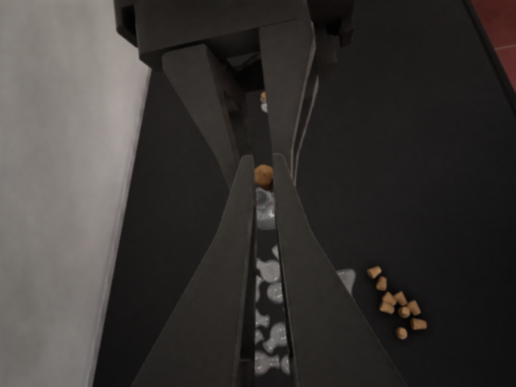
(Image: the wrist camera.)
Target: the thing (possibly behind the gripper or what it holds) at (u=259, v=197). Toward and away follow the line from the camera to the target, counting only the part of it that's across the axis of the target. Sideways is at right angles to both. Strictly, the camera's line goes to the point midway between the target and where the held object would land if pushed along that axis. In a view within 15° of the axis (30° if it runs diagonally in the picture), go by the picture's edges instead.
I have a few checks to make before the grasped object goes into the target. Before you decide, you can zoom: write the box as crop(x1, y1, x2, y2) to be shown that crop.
crop(230, 140, 330, 240)
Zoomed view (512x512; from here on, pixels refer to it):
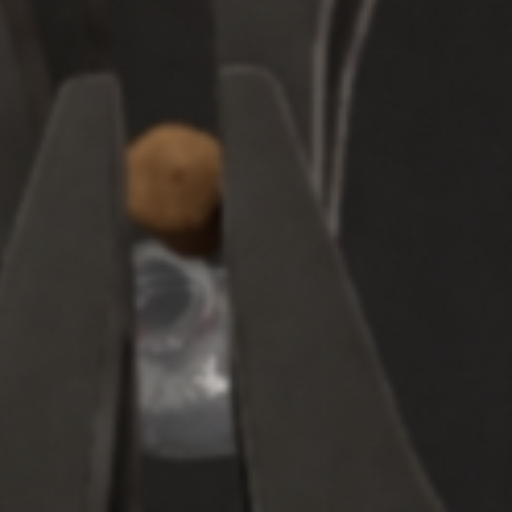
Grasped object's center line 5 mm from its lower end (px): (184, 203)
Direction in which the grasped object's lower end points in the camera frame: [0.23, 0.32, 0.92]
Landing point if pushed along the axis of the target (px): (248, 339)

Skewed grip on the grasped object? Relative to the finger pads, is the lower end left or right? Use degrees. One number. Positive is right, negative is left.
10

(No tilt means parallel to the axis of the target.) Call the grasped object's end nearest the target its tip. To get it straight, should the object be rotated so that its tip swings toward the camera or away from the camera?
Toward the camera

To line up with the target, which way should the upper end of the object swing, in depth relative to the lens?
Away from the lens
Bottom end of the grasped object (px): (199, 228)

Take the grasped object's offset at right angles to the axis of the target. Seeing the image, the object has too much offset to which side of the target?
The right
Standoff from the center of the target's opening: 1.92 cm

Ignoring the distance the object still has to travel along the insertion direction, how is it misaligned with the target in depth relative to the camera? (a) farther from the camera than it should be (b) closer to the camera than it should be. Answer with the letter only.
b

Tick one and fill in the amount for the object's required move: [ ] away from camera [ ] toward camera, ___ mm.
Away from camera, 7.9 mm
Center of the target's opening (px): (150, 293)
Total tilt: 8°
